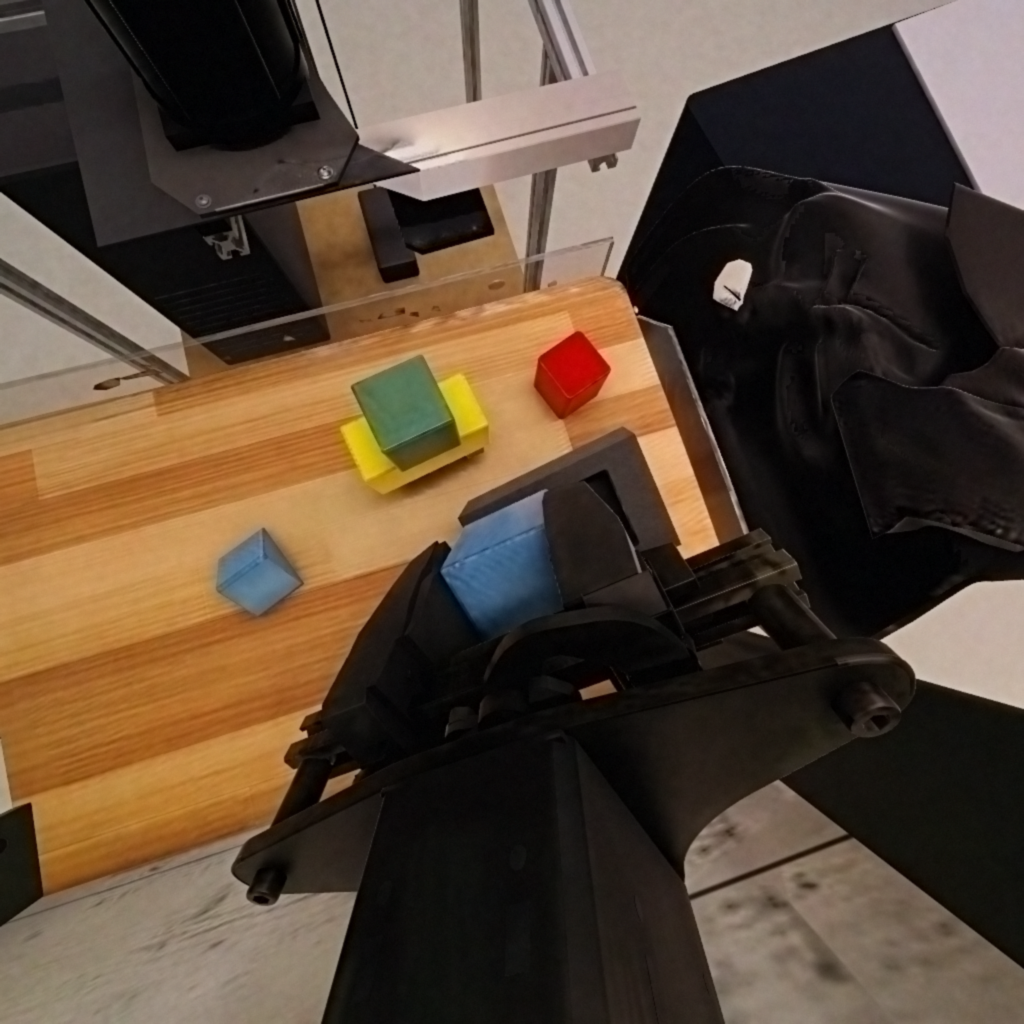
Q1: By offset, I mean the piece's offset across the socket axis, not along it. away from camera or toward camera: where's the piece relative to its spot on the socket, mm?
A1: toward camera, 8 mm
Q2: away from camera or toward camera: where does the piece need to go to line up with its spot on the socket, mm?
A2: away from camera, 8 mm
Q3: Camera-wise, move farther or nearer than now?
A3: Farther
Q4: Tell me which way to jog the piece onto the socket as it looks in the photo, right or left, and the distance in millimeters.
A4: Right, 21 millimeters
